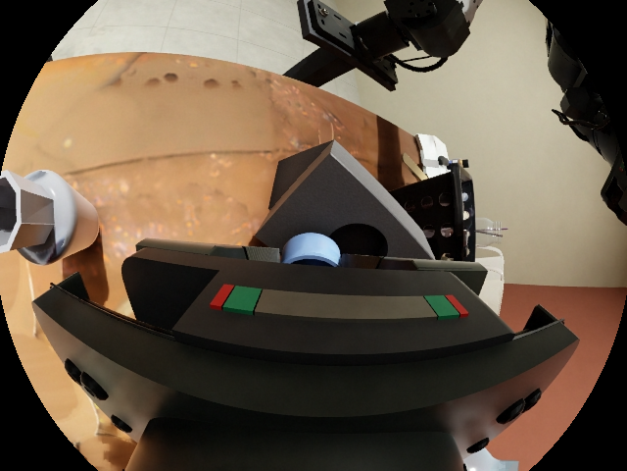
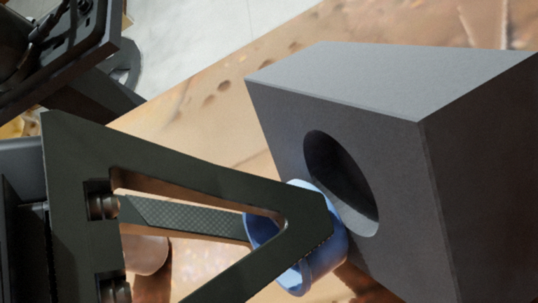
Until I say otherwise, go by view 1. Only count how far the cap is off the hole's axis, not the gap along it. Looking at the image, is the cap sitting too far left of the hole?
Yes
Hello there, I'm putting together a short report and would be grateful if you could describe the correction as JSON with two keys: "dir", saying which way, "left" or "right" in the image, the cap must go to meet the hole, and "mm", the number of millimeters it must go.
{"dir": "right", "mm": 25}
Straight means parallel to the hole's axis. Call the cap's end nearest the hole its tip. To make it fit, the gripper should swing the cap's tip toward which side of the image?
Right
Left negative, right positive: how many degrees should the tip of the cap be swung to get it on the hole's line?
7°
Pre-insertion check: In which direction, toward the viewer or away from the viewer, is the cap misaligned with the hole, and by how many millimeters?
Away from the viewer, 4 mm
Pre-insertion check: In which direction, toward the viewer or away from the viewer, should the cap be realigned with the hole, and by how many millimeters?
Toward the viewer, 4 mm
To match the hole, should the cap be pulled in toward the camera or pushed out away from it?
Pulled in
